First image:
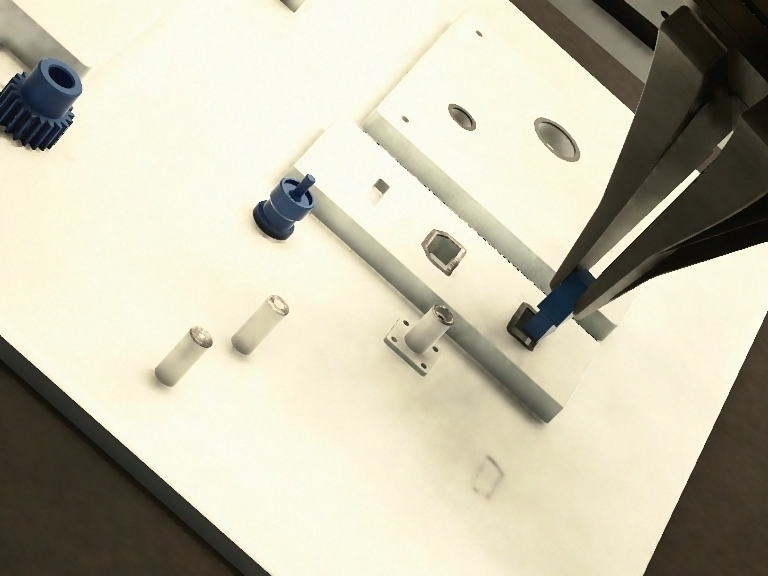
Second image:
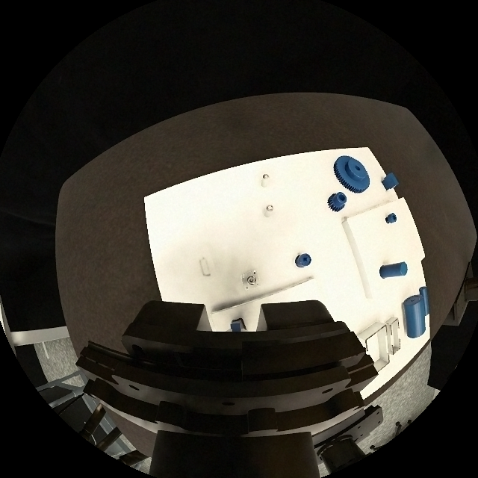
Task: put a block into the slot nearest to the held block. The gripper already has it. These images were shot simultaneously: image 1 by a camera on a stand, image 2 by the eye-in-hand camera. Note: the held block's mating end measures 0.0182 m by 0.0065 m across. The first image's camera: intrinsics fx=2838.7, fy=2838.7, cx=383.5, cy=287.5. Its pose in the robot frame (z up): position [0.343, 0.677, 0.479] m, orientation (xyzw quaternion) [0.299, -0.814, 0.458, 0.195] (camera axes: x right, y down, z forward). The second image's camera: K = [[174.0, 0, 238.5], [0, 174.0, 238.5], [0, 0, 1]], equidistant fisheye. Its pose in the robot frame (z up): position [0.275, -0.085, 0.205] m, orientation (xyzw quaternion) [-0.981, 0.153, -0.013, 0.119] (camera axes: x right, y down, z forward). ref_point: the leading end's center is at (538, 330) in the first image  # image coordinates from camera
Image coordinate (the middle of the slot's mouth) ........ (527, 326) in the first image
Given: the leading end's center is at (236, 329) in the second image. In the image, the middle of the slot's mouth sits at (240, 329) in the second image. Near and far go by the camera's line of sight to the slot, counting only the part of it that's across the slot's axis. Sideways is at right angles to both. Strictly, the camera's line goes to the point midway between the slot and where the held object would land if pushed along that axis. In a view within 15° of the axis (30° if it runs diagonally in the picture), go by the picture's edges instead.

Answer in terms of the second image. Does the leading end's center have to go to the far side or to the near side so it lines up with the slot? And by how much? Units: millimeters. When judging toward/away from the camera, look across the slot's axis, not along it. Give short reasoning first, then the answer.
The second image: leading end at (236, 329), slot at (240, 329)
The first image: leading end at (538, 330), slot at (527, 326)
Let g be the gap along the axis, d the offset away from the second image's camera, and s the offset to the right in the second image
s ≈ -3.4 mm
In the second image it looks 0.4 mm out along the axis: 0.28 g + 0.96 d + 0.03 s = 0.4
In the first image it looks 1.5 mm out along the axis: 0.88 g + 0.47 d + 0.12 s = 1.5
Solving: g = 2.2 mm, d = -0.1 mm
Answer: far side, 0.1 mm
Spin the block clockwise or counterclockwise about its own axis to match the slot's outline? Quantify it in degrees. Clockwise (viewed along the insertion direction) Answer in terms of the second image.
counterclockwise, 12°
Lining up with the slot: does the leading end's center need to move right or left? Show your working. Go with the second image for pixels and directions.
Leading end at (236, 329), slot at (240, 329)
Gap along the axis ≈ 2.2 mm
Pushed straight in, it lands at (236, 329)
Its miss has a component of 3.4 px left
Scale that way ≈ 1.0 px/mm
Offset = 3.4 / 1.0 = 3.4 mm
Answer: right
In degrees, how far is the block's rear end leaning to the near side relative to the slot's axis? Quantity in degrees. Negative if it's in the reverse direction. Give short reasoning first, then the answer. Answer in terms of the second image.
Leading end at (236, 329)
10 mm back along its center line: (236, 333)
If it were straight, that would be at (236, 332)
The difference has a component of 0.6 px to the far side
At about 0.97 px/mm, that's 0.6 / 0.97 = 0.6 mm
Its rear end leans asin(0.6 / 10) = 3° that way, so its leading end points to the near side
Answer: -3
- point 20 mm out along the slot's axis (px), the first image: (565, 287)
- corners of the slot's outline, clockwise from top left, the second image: (233, 322), (240, 319), (246, 336), (239, 338)
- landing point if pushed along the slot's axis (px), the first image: (533, 334)
